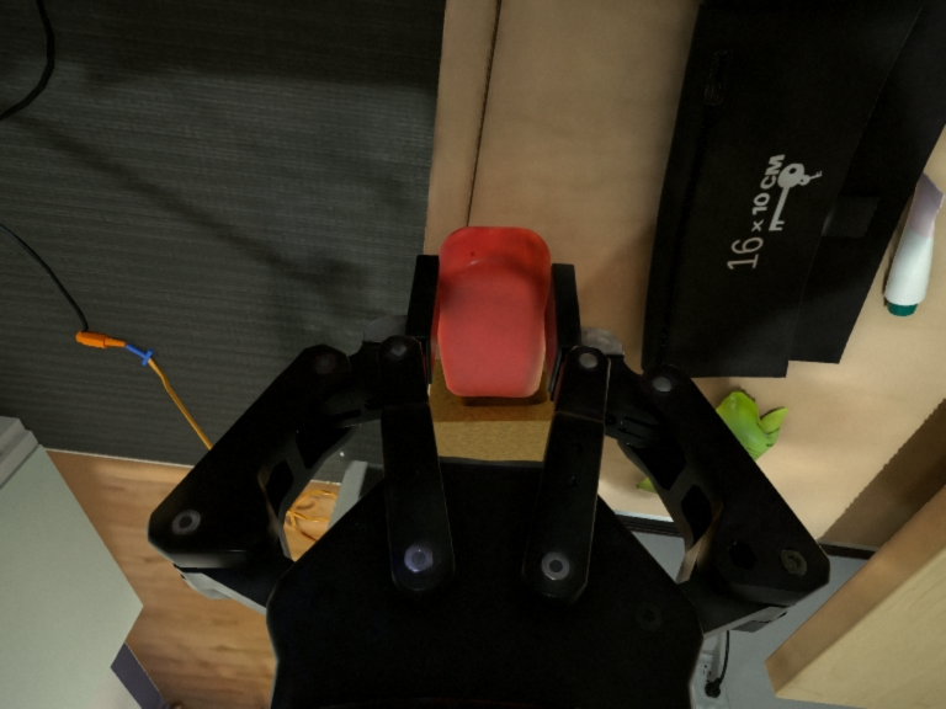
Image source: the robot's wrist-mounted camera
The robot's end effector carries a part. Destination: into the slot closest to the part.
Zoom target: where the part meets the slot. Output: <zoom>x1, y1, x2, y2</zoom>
<zoom>310, 150, 680, 520</zoom>
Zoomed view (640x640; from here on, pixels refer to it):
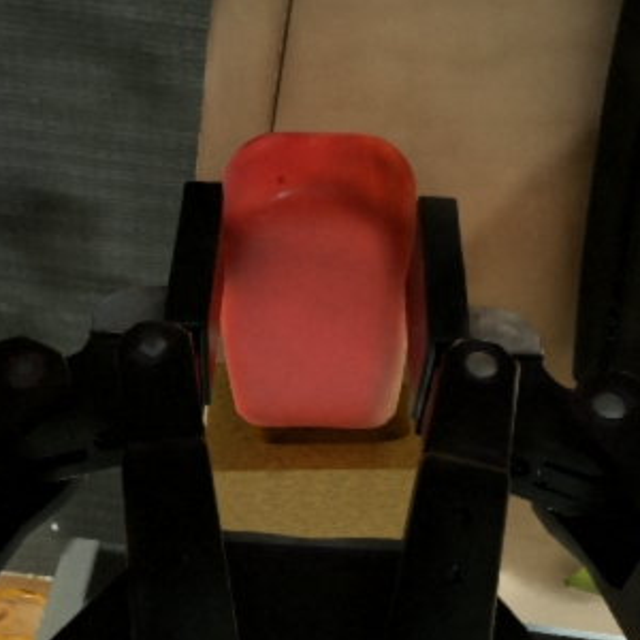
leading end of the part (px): [316, 397]
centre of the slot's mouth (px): [330, 410]
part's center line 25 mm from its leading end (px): [316, 363]
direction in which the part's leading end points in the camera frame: [0.03, 0.39, 0.92]
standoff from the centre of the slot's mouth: 8 mm
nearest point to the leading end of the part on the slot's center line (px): [329, 396]
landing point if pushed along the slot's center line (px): [317, 411]
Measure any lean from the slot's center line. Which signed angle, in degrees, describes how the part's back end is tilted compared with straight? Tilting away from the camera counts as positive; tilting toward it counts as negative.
-13°
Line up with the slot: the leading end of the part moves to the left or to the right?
right
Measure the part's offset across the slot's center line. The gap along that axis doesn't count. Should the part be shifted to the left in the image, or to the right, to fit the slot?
It should be shifted to the right.
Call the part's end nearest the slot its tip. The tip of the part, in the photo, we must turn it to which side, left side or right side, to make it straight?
right
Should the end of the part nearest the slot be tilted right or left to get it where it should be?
right
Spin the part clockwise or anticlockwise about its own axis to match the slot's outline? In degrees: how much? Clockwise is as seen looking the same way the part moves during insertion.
0 degrees
